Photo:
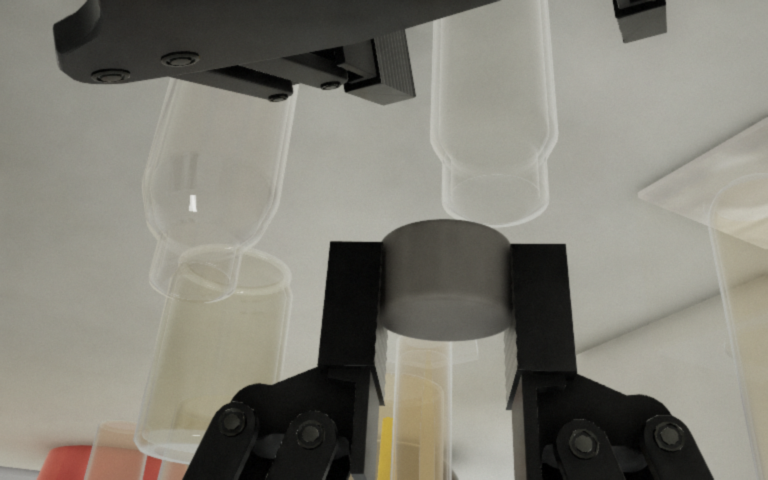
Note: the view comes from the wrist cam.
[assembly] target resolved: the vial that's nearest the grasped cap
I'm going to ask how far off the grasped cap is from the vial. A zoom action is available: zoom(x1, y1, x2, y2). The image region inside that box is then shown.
zoom(250, 80, 600, 430)
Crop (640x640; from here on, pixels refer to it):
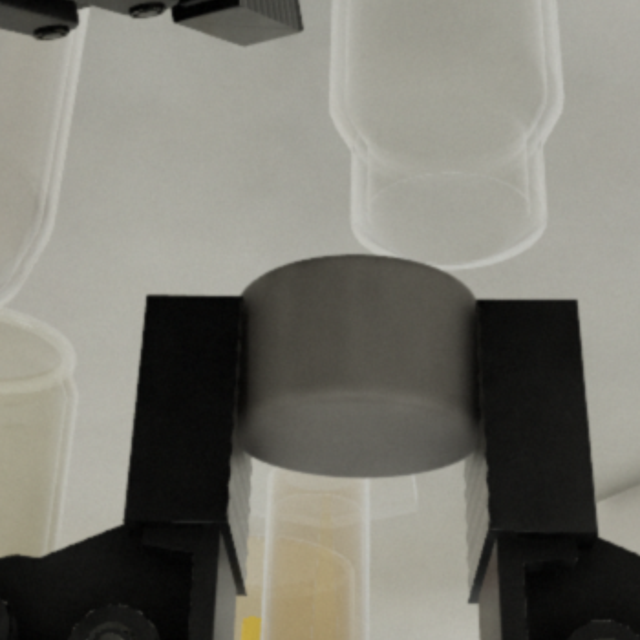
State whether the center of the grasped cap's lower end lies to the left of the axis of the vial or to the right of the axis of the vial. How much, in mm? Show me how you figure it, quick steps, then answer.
Leading end at (356, 306), vial at (449, 237)
Gap along the axis ≈ 4.7 mm
Pushed straight on, it lands at (357, 258)
Its miss has a component of 92.2 px to the left
Scale that way ≈ 11.89 px/mm
Offset = 92.2 / 11.89 = 7.8 mm
Answer: 7.8 mm left
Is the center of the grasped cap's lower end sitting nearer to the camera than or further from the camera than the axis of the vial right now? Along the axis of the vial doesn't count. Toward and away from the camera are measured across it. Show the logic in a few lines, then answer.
Leading end at (356, 306), vial at (449, 237)
Gap along the axis ≈ 4.7 mm
Pushed straight on, it lands at (357, 258)
Its miss has a component of 19.7 px further from the camera
Scale that way ≈ 5.99 px/mm
Offset = 19.7 / 5.99 = 3.3 mm
Answer: further
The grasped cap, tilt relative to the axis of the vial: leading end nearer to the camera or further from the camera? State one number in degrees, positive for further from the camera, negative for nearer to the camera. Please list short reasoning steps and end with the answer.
If it were straight, the grasped cap would be seen about 62° from end-on
It's seen about 65° from end-on
Its back end leans 65 - 62 = 3° further from the camera, so its leading end points nearer to the camera
Answer: -3
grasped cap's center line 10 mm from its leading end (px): (355, 417)
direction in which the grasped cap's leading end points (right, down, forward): [0.05, -0.90, 0.43]
